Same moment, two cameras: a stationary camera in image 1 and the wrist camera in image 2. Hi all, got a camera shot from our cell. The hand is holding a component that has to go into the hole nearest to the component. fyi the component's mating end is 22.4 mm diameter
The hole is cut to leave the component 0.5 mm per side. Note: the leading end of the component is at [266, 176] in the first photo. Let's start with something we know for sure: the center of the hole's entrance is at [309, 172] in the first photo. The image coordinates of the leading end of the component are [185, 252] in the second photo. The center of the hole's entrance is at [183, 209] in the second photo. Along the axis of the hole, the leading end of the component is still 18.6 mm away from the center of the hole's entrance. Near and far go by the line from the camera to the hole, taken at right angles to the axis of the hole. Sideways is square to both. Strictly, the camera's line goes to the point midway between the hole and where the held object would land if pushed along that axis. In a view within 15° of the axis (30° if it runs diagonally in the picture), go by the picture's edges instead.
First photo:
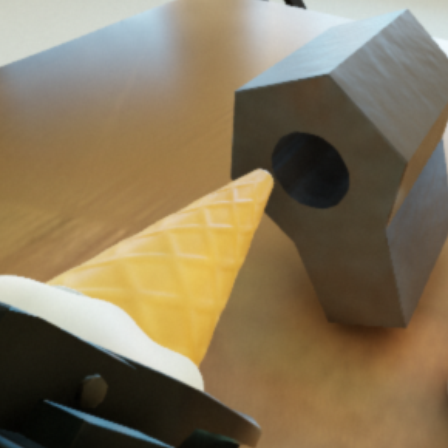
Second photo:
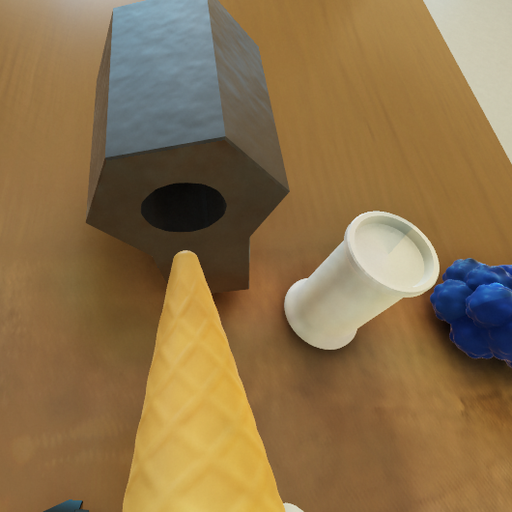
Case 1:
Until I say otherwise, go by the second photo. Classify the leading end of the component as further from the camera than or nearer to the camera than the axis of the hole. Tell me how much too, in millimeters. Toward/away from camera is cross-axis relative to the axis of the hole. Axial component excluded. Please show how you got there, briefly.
The second photo: leading end at [185, 252], hole at [183, 209]
The first photo: leading end at [266, 176], hole at [309, 172]
Let g be the gap along the axis, d the offset away from the second photo's camera, and s the offset to the right in the second photo
s ≈ -0.3 mm
In the second photo it looks 10.0 mm out along the axis: 0.82 g + 0.58 d = 10.0
In the first photo it looks -6.7 mm across the axis (right is positive): 0.73 d + 0.68 s = -6.7
Solving: g = 18.5 mm, d = -8.9 mm
=> 8.9 mm nearer

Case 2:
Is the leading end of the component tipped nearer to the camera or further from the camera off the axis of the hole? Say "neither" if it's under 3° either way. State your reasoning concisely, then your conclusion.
If it were straight, the component would be seen about 60° from end-on
It's seen about 64° from end-on
Its tail end leans 64 - 60 = 4° further from the camera, so its leading end points nearer to the camera
=> Nearer

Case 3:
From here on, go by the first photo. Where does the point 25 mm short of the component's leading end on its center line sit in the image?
[206, 243]

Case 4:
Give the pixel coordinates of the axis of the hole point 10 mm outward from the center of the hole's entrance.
[292, 190]

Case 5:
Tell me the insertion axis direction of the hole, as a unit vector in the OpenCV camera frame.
[0.39, -0.57, 0.72]

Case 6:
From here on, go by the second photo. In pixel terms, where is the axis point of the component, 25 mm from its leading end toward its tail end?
[192, 359]

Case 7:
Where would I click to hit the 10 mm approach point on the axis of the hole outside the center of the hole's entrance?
[185, 240]

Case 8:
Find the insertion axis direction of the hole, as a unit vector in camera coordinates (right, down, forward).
[-0.02, -0.84, 0.53]

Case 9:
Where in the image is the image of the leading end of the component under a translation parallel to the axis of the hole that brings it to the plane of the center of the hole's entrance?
[181, 189]

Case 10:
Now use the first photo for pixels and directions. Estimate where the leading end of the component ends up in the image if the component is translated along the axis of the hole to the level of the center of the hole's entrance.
[302, 141]

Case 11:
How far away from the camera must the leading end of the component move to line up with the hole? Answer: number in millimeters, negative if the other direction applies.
5.6
